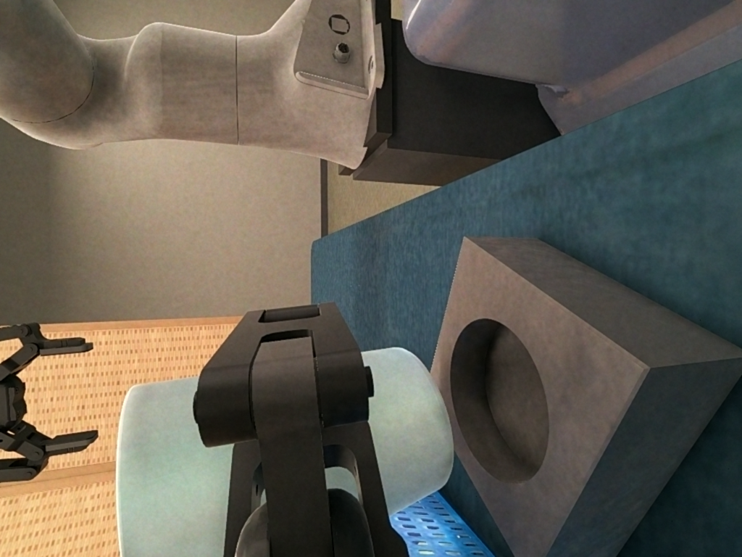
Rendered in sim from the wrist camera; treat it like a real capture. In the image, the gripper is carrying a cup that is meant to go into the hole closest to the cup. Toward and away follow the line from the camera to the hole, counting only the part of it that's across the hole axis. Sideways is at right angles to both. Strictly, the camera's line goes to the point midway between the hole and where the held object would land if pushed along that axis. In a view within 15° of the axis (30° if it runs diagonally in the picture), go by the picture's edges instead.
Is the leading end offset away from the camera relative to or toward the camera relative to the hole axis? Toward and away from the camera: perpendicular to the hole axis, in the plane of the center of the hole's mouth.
Away
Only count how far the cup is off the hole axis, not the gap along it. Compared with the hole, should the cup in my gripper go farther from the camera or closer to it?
It should go closer to the camera.
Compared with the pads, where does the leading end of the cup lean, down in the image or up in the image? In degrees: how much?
0.5° up
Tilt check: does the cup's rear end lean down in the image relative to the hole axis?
Yes
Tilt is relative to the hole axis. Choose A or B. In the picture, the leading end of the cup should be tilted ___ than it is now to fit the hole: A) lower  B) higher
A
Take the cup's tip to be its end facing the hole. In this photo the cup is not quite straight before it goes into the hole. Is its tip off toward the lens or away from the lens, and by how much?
Away from the lens, 2.6°
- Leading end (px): [416, 413]
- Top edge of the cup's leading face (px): [397, 349]
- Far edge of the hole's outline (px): [452, 402]
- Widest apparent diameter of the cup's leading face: 142 px
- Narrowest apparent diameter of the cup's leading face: 57 px
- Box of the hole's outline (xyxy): [450, 318, 548, 483]
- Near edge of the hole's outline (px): [544, 389]
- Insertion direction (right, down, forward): [0.95, -0.01, 0.31]
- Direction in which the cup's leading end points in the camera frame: [0.91, -0.14, 0.40]
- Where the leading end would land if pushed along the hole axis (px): [462, 407]
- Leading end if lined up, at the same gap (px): [438, 403]
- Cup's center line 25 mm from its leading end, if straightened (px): [364, 420]
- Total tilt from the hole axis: 9.1°
